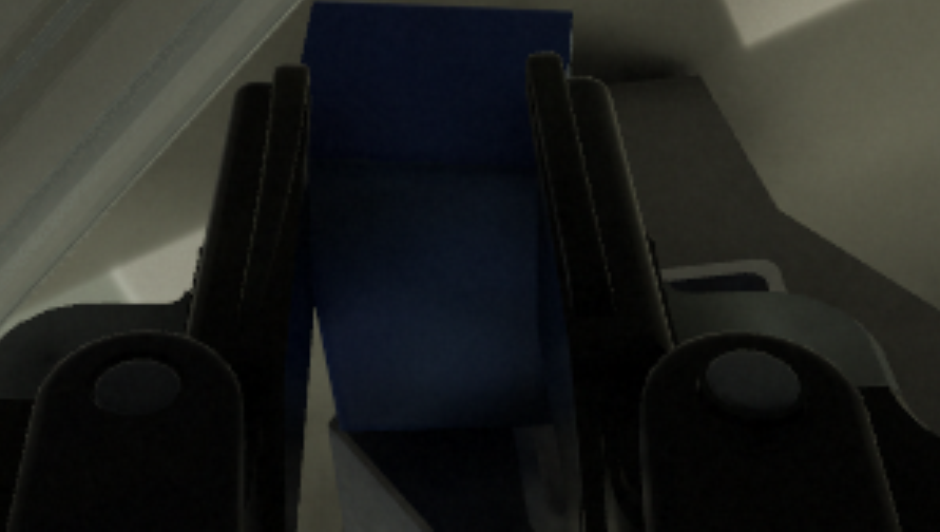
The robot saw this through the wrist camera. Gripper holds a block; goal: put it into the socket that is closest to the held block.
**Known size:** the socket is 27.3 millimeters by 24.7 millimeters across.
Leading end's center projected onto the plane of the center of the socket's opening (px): (459, 362)
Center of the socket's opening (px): (664, 383)
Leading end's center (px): (457, 341)
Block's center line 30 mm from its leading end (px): (432, 58)
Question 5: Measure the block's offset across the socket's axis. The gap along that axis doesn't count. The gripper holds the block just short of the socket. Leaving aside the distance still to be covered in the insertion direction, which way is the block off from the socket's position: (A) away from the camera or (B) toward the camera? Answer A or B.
A
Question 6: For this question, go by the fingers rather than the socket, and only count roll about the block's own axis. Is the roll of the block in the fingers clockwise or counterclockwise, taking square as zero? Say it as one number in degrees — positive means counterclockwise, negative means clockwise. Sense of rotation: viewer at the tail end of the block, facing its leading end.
-2.4
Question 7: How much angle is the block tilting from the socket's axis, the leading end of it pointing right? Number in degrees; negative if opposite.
-1.1
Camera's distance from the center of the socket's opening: 15.0 cm
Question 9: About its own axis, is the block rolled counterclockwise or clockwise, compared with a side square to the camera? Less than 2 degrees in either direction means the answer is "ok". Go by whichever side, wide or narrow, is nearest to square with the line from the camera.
Clockwise
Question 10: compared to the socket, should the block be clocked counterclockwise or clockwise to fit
counterclockwise
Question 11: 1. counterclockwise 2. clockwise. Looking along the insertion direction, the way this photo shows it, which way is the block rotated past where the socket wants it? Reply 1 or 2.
2
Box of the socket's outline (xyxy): [510, 273, 822, 513]
